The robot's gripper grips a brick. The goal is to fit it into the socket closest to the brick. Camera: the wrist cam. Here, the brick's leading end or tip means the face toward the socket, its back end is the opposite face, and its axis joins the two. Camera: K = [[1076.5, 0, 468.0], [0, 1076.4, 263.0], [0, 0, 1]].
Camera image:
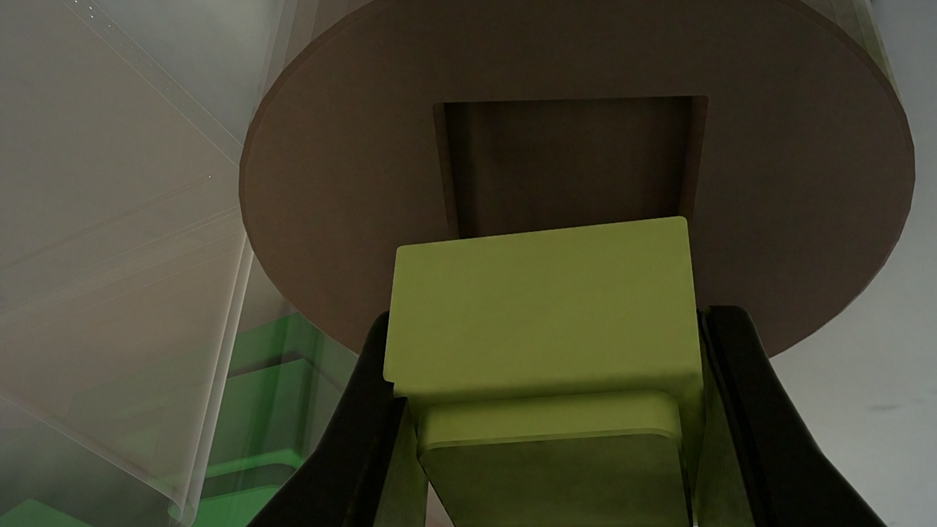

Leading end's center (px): [569, 350]
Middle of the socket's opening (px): [568, 233]
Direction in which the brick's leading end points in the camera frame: [0.05, -0.79, 0.61]
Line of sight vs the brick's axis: 57°
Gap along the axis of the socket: 18.6 mm
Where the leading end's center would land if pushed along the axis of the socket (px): [566, 237]

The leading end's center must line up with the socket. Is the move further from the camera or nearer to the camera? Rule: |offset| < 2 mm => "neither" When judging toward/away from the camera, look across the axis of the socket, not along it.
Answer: neither

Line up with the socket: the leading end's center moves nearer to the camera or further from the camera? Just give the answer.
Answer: Nearer

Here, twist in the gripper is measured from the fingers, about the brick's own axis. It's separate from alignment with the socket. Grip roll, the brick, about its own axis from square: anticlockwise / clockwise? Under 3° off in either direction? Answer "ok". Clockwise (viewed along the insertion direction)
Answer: Anticlockwise

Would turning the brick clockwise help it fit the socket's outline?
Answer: Yes.

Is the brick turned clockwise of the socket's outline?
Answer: No.

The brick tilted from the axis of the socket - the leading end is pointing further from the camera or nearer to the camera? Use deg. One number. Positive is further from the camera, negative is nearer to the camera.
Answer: -1

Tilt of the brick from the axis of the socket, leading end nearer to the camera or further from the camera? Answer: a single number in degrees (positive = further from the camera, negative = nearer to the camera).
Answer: -1

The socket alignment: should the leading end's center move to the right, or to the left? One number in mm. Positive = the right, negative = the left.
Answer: 0.3

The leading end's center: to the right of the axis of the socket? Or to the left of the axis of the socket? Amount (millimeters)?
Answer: Left, 0.3 mm

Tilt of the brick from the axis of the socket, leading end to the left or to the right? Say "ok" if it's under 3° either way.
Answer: ok
